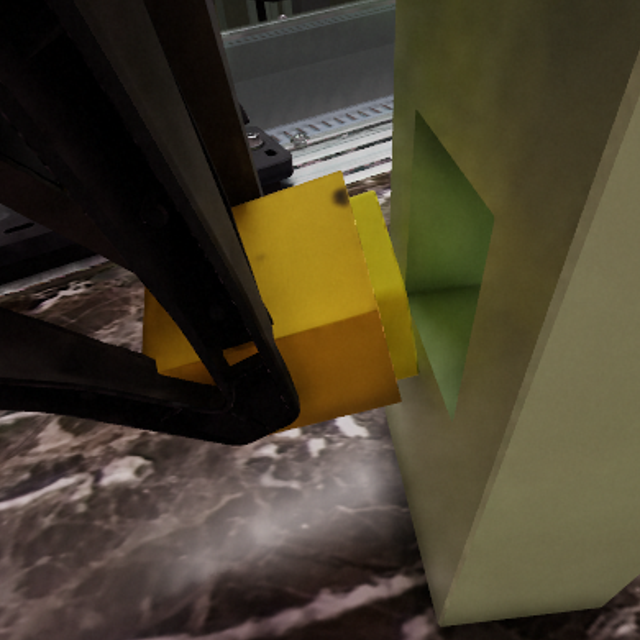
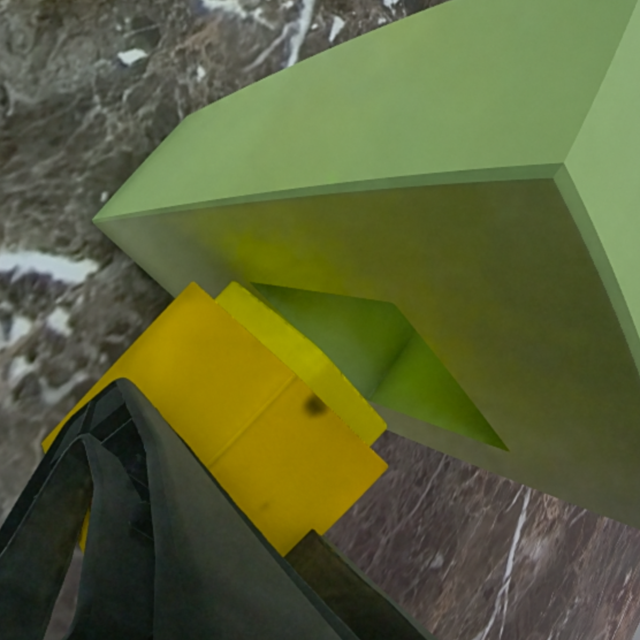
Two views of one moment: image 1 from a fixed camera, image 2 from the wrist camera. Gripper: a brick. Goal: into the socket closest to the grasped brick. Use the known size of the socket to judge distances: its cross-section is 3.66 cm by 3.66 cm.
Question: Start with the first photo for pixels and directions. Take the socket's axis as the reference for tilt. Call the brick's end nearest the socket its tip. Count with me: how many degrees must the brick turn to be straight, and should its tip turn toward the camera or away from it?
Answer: 8 degrees, away from the camera.

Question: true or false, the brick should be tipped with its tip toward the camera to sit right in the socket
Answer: false

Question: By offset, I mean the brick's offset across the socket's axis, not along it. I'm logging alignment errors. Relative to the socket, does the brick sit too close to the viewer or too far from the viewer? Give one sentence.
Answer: It sits too far from the viewer.

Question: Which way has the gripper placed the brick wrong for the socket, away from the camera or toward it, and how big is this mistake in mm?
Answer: Away from the camera, 9.7 mm.

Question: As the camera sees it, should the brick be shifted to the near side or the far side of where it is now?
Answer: the near side

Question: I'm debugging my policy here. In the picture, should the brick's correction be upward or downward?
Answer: Upward

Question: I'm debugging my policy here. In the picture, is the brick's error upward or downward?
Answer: Downward

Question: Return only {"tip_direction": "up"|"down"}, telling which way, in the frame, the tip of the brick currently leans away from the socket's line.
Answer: {"tip_direction": "up"}
